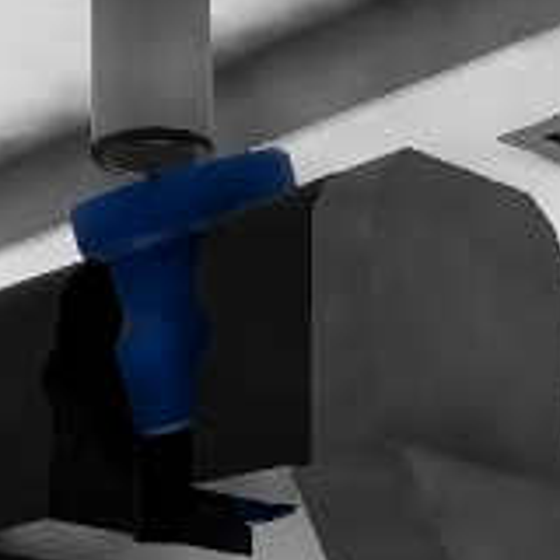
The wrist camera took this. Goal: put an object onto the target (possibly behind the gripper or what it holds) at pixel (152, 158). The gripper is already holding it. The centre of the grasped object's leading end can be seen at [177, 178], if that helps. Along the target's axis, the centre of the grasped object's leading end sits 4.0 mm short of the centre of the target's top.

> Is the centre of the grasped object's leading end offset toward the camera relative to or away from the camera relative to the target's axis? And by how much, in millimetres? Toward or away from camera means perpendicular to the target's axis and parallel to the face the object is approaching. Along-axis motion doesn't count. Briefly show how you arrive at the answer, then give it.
Leading end at [177, 178], target at [152, 158]
Gap along the axis ≈ 4.0 mm
Pushed straight on, it lands at [176, 120]
Its miss has a component of 37.9 px toward the camera
Scale that way ≈ 5.69 px/mm
Offset = 37.9 / 5.69 = 6.7 mm
=> 6.7 mm toward

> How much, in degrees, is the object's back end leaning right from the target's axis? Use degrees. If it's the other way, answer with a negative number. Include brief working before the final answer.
Leading end at [177, 178]
20 mm back along its center line: [264, 484]
If it were straight, that would be at [183, 491]
The difference has a component of 83.3 px right
At about 16.33 px/mm, that's 83.3 / 16.33 = 5.1 mm
Its back end leans asin(5.1 / 20) = 15° that way, so its leading end points left
=> 15

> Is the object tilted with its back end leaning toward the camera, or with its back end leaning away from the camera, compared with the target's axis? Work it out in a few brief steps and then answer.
If it were straight, the object would be seen about 69° from end-on
It's seen about 86° from end-on
Its back end leans 86 - 69 = 17° away from the camera, so its leading end points toward the camera
=> Away

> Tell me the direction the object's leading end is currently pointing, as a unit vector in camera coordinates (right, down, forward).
[-0.28, -0.95, 0.13]
